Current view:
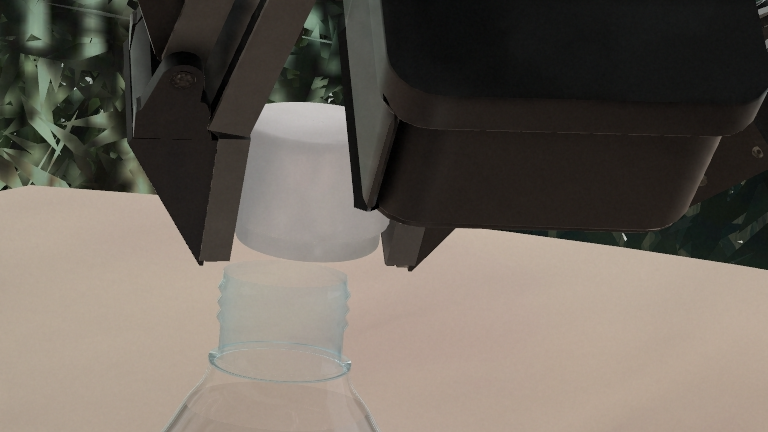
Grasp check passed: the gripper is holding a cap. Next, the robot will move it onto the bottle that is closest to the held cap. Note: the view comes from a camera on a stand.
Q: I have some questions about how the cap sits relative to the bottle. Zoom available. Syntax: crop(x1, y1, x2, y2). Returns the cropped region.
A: crop(140, 80, 450, 390)
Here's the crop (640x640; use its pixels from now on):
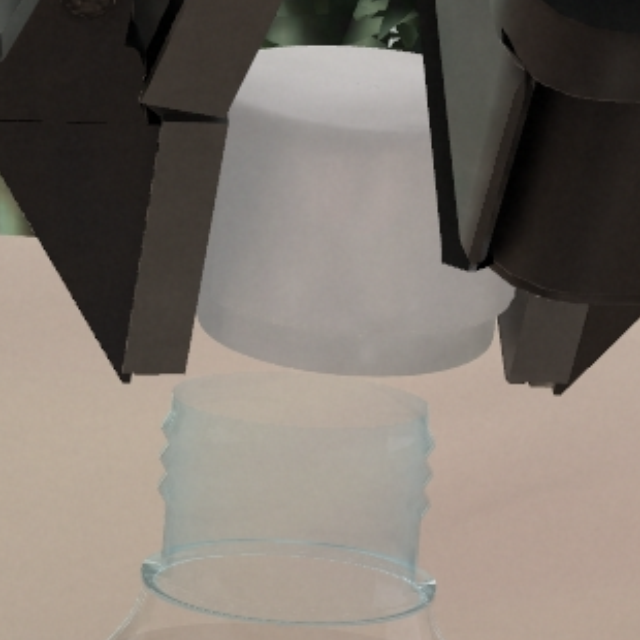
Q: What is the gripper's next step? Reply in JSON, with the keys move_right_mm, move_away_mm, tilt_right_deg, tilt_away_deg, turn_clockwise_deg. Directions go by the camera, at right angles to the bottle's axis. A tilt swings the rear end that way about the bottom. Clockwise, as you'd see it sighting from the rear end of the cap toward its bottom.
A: {"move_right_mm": -3.9, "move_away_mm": -0.4, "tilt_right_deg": -1, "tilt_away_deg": 8, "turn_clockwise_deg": 0}
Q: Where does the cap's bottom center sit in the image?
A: (344, 327)
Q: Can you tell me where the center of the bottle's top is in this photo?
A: (299, 420)
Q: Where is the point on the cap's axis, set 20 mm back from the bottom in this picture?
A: (361, 131)
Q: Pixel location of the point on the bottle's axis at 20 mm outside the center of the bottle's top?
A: (311, 219)
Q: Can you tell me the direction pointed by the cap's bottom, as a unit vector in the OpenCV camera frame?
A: [-0.09, 0.95, 0.31]
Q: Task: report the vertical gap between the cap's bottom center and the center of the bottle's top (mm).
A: 9.4 mm
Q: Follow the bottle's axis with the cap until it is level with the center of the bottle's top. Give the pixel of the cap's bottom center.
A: (338, 422)
